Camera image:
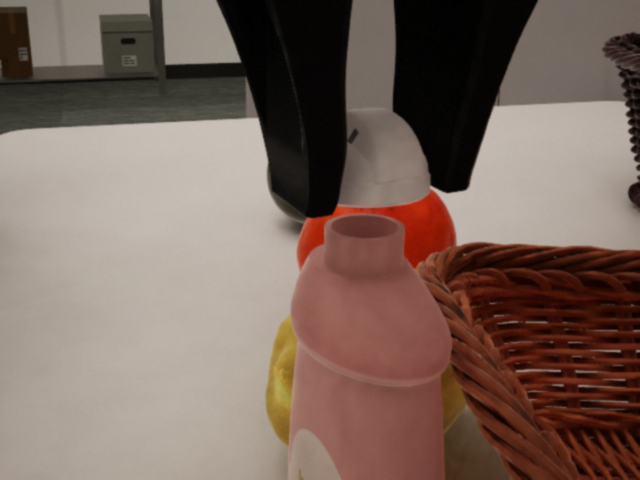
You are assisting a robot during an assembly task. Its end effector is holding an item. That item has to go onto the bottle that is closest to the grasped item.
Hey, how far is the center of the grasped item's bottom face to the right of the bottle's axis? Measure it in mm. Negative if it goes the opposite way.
1
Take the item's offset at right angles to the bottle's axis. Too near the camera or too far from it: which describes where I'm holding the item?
Too near the camera.
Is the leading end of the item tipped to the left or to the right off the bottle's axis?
right
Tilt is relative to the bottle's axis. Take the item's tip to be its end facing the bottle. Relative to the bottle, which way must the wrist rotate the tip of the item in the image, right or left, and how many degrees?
Left, 2 degrees
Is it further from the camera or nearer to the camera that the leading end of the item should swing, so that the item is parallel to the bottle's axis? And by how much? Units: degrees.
further, 5°
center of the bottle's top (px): [364, 226]
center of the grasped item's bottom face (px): [367, 194]
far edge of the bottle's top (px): [364, 213]
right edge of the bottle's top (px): [405, 227]
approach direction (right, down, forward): [-0.01, 0.94, 0.35]
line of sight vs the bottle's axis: 70°
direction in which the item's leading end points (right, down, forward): [0.02, 0.96, 0.26]
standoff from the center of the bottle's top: 9 mm
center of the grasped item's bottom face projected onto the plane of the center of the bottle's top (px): [366, 231]
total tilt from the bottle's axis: 6°
